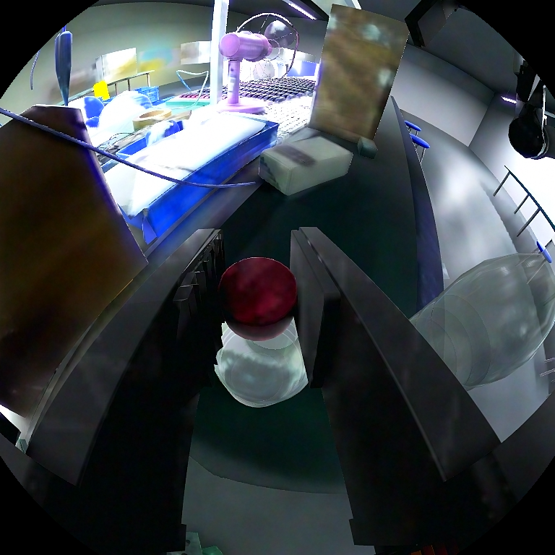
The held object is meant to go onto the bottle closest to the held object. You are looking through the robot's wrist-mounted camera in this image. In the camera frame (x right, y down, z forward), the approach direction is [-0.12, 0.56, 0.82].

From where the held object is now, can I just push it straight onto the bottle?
Not yet. Tilt the held object's upper end 4° to the right, pivoting on its lower end. Move the held object 6.3 mm to the right and 0.9 mm toward the viewer. Then guide it straight on.
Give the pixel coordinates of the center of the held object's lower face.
[258, 308]
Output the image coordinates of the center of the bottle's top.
[273, 321]
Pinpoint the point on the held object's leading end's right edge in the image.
[293, 313]
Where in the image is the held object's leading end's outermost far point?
[264, 279]
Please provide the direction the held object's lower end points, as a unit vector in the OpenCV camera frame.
[-0.05, 0.57, 0.82]
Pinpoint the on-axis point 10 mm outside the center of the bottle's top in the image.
[276, 310]
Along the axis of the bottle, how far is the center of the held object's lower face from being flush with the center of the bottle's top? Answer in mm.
7.1 mm
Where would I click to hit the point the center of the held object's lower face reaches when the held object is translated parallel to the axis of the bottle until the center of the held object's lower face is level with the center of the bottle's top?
[257, 316]
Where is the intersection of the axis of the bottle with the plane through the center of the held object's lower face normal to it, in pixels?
[275, 313]
